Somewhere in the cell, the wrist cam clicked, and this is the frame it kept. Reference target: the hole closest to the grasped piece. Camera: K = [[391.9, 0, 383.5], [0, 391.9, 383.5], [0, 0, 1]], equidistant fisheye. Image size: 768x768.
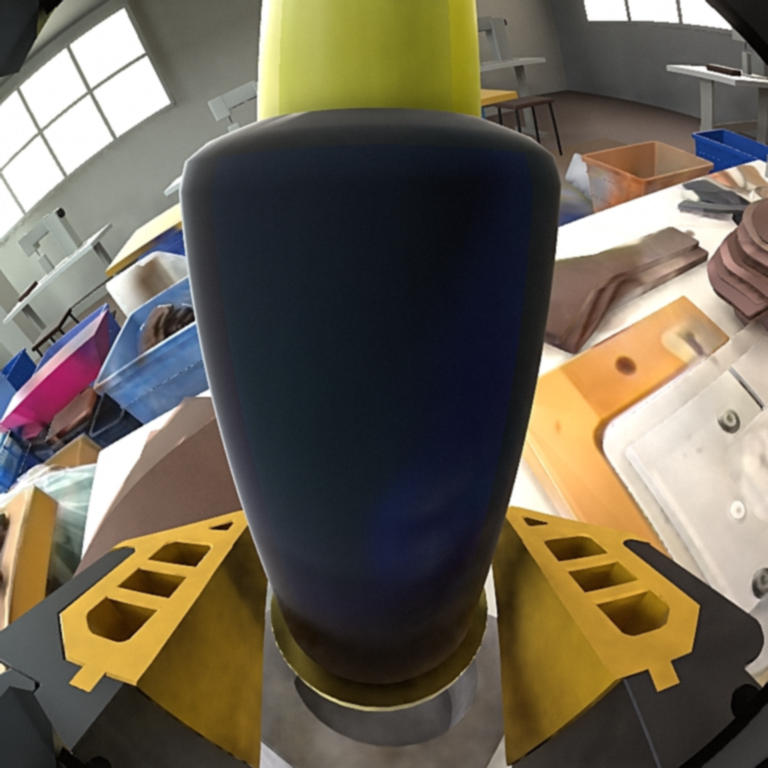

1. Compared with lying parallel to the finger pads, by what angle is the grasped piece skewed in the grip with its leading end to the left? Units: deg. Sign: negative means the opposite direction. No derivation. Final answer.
1

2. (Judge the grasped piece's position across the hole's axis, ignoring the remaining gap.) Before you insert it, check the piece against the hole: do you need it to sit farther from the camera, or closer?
Closer

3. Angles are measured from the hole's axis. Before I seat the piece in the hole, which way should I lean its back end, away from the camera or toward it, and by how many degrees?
Away from the camera, by 20 degrees.
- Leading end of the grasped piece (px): [379, 612]
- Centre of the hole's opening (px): [386, 663]
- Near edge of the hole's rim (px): [362, 743]
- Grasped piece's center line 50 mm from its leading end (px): [376, 521]
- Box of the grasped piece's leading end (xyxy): [276, 529, 481, 711]
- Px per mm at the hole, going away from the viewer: 2.4
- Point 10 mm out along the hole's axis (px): [392, 647]
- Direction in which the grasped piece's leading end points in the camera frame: [0.00, 0.81, 0.59]
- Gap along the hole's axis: 23 mm
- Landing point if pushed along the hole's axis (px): [368, 652]
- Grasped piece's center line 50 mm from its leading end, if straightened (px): [414, 469]
